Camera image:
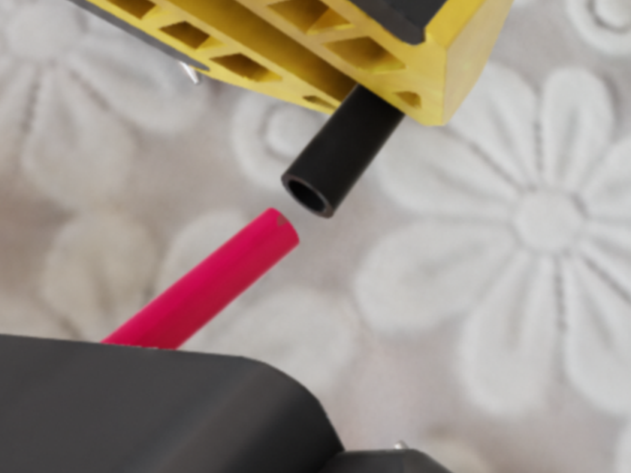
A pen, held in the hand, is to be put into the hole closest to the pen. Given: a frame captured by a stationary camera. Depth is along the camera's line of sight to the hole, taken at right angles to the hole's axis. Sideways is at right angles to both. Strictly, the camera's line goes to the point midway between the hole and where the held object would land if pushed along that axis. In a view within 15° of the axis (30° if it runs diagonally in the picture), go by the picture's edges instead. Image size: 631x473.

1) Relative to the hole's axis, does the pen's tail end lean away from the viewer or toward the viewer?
Toward
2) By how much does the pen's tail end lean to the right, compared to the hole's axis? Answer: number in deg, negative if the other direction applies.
-12
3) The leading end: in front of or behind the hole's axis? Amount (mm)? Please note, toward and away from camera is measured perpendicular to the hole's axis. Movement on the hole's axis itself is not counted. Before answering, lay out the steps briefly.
Leading end at (282, 227), hole at (306, 196)
Gap along the axis ≈ 6.3 mm
Pushed straight in, it lands at (306, 196)
Its miss has a component of 0.0 px away from the viewer
Scale that way ≈ 2.14 px/mm
Offset = 0.0 / 2.14 = 0.0 mm
Answer: 0.0 mm
